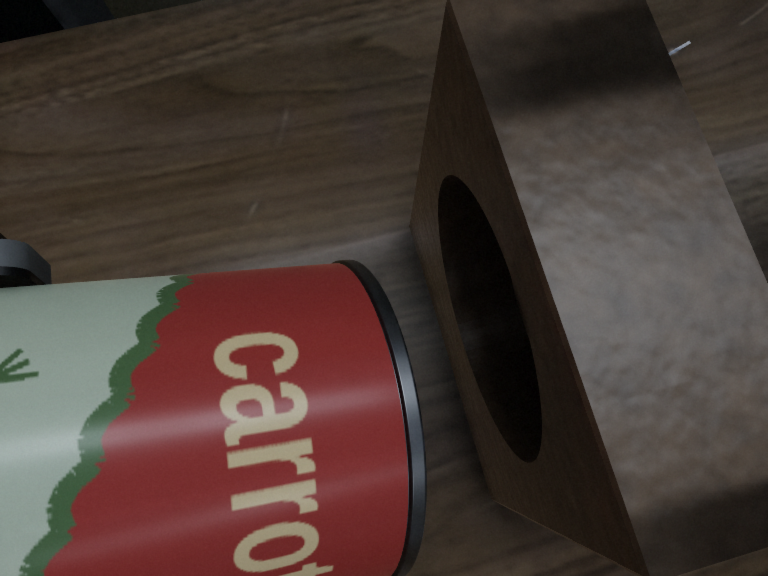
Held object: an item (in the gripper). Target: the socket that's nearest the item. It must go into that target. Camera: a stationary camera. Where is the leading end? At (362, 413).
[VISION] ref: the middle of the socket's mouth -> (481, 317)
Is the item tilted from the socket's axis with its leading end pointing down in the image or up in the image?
Down
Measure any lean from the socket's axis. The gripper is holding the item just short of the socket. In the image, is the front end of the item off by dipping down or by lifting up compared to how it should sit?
down
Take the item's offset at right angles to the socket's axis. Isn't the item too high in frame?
No
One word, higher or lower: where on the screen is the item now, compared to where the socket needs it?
lower
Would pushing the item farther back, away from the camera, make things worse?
No
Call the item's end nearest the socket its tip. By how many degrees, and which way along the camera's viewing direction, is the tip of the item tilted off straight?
17° away from the camera
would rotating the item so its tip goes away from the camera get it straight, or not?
no
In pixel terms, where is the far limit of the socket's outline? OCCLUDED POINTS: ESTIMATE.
(458, 329)
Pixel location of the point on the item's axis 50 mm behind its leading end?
(108, 455)
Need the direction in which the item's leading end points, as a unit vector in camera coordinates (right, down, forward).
[0.93, -0.08, 0.35]
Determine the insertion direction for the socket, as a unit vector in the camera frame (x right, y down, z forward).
[0.96, -0.26, 0.08]
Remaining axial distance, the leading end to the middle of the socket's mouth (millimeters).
32 mm
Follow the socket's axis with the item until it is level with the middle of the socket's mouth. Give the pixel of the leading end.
(506, 373)
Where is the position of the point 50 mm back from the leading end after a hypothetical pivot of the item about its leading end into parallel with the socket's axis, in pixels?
(130, 478)
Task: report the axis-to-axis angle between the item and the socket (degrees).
19 degrees
